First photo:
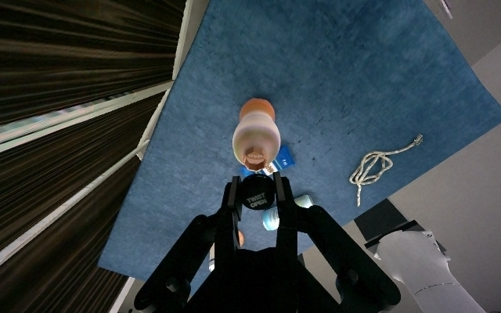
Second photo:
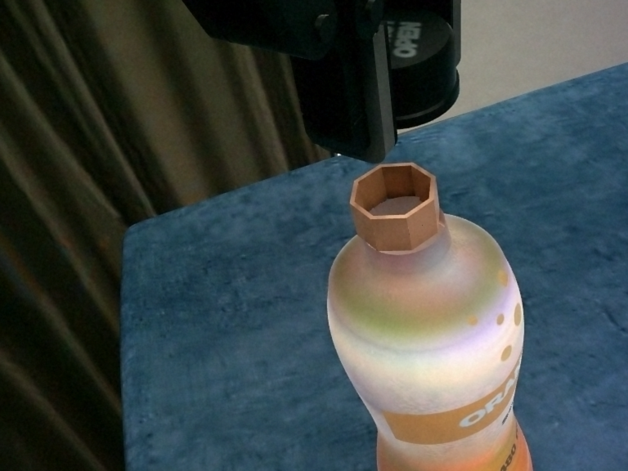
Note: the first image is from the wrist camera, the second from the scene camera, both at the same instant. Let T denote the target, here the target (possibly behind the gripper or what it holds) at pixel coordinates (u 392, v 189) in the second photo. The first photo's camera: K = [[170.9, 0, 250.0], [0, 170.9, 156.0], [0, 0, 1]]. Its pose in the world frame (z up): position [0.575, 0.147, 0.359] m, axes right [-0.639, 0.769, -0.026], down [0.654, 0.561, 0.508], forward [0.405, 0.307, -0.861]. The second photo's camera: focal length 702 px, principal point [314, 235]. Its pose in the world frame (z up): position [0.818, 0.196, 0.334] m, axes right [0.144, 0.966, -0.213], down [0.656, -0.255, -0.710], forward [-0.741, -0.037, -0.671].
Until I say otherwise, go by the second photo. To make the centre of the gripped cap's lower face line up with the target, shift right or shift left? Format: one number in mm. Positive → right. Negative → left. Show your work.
Leading end at [397, 91], target at [392, 189]
Gap along the axis ≈ 35.1 mm
Pushed straight on, it lands at [413, 190]
Its miss has a component of 20.0 px right
Scale that way ≈ 3.32 px/mm
Offset = 20.0 / 3.32 = 6.0 mm
Answer: -6.0
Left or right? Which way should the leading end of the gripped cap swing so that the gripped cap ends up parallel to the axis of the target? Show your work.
Leading end at [397, 91]
10 mm back along its center line: [394, 59]
If it were straight, that would be at [392, 59]
The difference has a component of 1.9 px right
At about 3.9 px/mm, that's 1.9 / 3.9 = 0.5 mm
Its rear end leans asin(0.5 / 10) = 3° that way, so its leading end points left
Answer: Right
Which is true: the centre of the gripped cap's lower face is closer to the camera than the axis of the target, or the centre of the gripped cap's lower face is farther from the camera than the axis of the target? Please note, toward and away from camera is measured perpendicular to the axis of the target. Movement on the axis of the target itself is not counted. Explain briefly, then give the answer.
The second photo: leading end at [397, 91], target at [392, 189]
The first photo: leading end at [257, 186], target at [255, 162]
Let g be the gap along the axis, d the offset away from the second photo's camera, and s the offset to the right in the second photo
s ≈ 6.0 mm
In the second photo it looks 25.6 mm out along the axis: 0.77 g + 0.64 d - 0.01 s = 25.6
In the first photo it looks 23.6 mm out along the axis: 0.54 g - 0.57 d + 0.63 s = 23.6
Solving: g = 34.8 mm, d = -1.8 mm
Answer: Closer
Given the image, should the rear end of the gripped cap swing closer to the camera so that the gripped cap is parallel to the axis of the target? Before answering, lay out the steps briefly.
If it were straight, the gripped cap would be seen about 58° from end-on
It's seen about 55° from end-on
Its rear end leans 58 - 55 = 3° closer to the camera, so its leading end points farther from the camera
Answer: No
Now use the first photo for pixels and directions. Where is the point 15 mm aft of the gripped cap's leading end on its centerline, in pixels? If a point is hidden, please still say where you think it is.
[258, 198]
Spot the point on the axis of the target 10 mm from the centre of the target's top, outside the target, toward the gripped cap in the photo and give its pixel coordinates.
[255, 167]
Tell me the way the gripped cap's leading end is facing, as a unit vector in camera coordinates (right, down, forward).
[0.03, -0.56, 0.82]
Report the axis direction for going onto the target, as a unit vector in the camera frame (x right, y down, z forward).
[0.03, -0.51, 0.86]
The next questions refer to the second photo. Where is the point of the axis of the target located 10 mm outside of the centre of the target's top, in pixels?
[388, 164]
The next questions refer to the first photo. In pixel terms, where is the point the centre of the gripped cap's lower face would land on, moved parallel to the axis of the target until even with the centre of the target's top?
[257, 166]
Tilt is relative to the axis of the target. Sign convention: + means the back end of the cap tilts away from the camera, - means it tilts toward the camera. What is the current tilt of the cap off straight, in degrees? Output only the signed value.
+4
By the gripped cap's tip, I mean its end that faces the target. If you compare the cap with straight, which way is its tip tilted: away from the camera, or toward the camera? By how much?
Toward the camera, 4 degrees
